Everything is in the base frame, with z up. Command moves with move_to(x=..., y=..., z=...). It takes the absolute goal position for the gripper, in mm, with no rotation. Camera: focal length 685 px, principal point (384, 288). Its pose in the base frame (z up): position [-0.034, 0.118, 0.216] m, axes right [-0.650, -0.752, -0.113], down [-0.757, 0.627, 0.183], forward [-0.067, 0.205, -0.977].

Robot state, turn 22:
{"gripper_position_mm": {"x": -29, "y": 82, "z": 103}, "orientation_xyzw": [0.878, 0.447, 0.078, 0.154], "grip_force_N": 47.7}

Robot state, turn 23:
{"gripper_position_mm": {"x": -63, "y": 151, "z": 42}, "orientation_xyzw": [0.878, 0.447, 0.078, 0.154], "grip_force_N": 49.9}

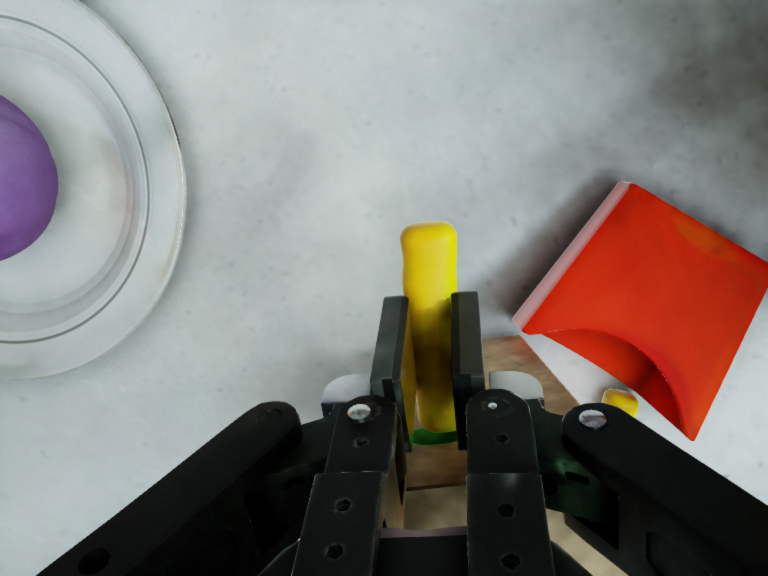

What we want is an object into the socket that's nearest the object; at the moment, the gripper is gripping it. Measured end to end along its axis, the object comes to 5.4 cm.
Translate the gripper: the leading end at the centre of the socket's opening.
move_to(x=-64, y=154, z=42)
